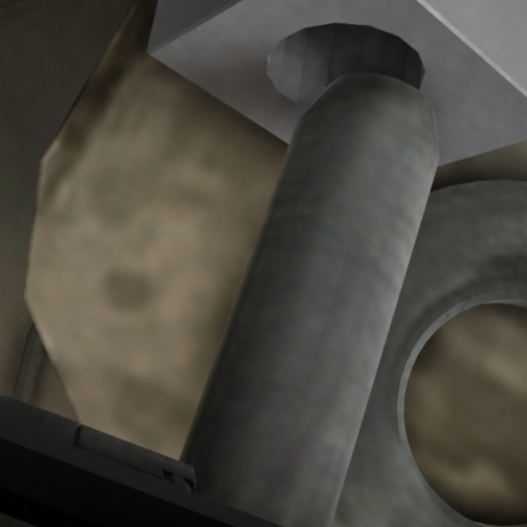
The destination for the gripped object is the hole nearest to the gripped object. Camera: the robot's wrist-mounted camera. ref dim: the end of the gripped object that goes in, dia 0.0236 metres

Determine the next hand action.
Tilt the gripped object's tail end 10.0° right and 2.9° towards the camera, pivoting on its leading end. Move the gripped object 6.4 mm left and 1.4 mm towards the camera. Then push it straight in.
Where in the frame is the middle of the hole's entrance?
x=343, y=72
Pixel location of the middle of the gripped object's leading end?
x=379, y=103
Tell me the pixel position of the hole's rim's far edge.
x=340, y=115
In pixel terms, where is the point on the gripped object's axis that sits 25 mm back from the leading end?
x=336, y=236
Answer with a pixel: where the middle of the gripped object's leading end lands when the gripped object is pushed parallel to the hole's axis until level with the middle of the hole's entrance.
x=381, y=80
